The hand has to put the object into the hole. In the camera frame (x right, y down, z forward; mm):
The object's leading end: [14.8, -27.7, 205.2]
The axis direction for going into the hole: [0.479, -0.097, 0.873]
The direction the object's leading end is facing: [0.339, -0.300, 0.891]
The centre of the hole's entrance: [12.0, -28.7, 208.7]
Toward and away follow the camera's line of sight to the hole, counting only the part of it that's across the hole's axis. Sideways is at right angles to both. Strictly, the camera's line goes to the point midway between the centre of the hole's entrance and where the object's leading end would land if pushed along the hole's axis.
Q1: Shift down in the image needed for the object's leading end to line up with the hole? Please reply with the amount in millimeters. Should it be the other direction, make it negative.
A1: -0.3

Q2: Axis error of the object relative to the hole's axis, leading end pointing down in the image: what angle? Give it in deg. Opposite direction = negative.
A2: -11

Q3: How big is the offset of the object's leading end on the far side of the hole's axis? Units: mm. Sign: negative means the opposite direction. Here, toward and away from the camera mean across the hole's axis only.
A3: -4.2

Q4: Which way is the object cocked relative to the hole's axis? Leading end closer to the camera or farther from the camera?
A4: farther
